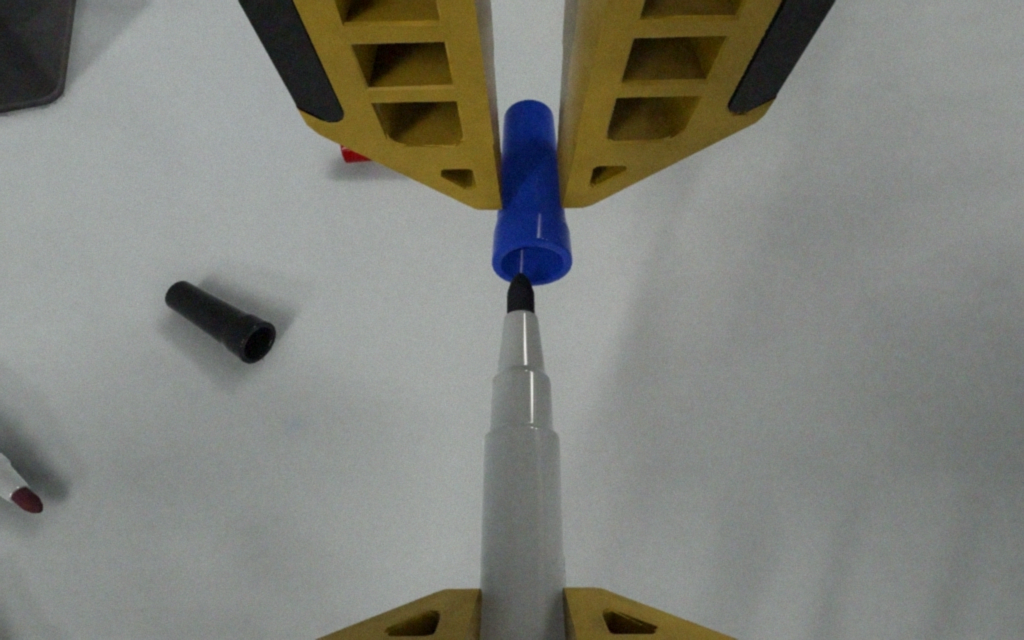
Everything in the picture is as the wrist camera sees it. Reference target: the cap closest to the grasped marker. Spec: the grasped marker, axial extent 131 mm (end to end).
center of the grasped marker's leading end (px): [520, 274]
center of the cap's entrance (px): [532, 265]
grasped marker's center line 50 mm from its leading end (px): [522, 587]
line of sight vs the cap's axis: 56°
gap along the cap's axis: 2 mm
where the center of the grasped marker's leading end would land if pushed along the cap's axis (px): [520, 264]
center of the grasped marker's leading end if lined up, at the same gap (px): [532, 274]
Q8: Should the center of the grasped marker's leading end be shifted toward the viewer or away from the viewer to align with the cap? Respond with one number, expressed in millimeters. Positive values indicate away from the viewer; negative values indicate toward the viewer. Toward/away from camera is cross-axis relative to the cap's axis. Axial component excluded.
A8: 0
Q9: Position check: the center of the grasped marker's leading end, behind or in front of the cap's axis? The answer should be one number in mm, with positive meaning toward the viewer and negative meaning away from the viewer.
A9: 0
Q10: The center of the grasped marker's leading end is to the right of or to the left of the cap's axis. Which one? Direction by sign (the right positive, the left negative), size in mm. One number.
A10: -2
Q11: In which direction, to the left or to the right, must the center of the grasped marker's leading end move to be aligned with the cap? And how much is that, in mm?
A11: right, 2 mm
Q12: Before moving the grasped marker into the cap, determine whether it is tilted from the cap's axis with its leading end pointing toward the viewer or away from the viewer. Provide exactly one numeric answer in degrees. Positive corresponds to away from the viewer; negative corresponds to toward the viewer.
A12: 0
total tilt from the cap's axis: 0°
